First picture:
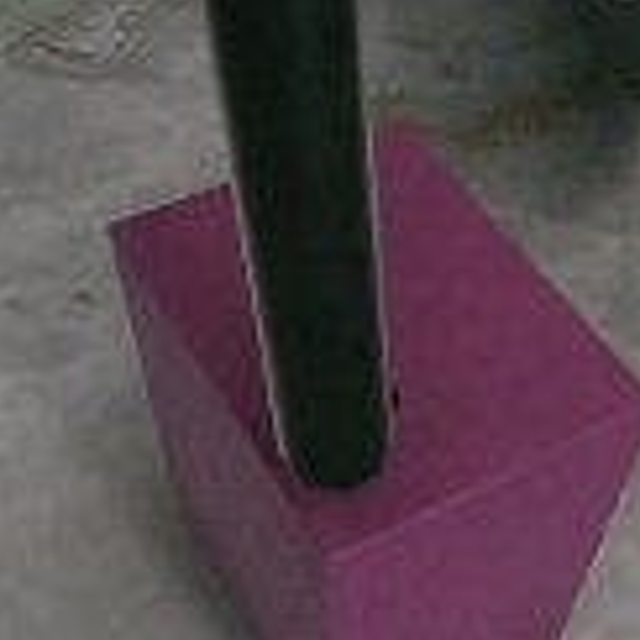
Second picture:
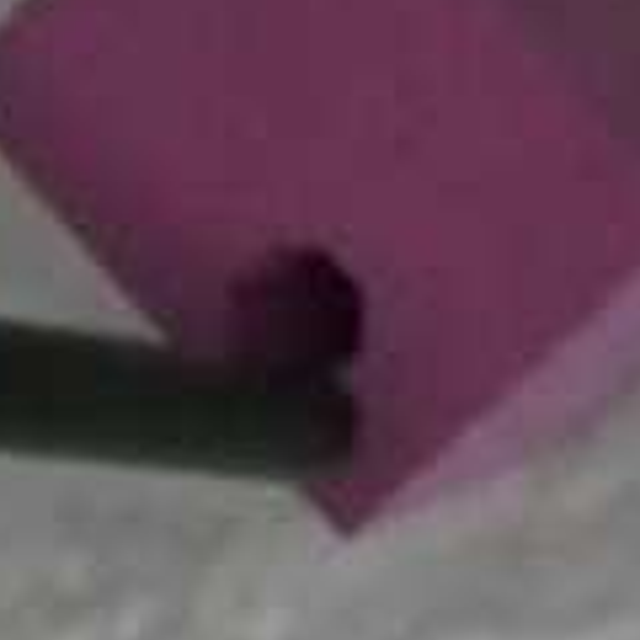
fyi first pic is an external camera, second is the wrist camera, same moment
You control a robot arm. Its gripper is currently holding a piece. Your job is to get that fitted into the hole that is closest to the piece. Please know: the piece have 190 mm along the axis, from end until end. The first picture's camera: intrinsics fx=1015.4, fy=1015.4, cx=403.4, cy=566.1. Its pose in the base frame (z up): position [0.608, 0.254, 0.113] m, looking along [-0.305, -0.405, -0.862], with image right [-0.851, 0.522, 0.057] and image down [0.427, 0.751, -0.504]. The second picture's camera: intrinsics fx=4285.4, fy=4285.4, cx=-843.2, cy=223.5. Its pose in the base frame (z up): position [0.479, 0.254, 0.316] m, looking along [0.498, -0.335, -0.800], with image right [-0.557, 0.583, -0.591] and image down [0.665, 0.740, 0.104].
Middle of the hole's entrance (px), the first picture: x=339, y=400
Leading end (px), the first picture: x=339, y=465
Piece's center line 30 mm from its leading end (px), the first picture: x=288, y=55
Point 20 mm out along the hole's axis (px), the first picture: x=339, y=199
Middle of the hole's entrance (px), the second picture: x=295, y=316
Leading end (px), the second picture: x=316, y=427
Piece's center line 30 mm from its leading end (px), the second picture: x=63, y=394
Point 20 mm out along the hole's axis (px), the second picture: x=172, y=356
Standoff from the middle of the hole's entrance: 1.0 mm
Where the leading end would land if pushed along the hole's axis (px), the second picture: x=322, y=424
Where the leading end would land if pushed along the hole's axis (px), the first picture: x=339, y=473
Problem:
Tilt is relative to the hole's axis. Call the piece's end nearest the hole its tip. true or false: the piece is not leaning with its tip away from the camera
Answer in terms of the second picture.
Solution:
true
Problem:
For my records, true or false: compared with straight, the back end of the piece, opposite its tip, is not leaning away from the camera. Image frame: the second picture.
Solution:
False
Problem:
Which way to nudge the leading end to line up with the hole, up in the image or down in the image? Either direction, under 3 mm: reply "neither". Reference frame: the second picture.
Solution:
Up
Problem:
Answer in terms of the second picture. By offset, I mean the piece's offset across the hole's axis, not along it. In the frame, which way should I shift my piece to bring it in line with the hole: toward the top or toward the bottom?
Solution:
top
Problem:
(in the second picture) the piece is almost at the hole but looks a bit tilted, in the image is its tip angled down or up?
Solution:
its tip is angled down.
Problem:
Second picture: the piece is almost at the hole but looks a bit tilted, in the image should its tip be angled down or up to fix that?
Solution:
its tip should be angled up.
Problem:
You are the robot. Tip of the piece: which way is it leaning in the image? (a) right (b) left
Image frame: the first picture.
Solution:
a
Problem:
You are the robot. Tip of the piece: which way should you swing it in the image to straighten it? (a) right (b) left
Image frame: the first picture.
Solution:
b
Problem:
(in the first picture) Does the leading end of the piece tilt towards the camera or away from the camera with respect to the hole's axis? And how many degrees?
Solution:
Towards, 13°
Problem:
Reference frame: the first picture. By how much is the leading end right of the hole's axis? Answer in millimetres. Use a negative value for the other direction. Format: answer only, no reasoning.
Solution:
0.0
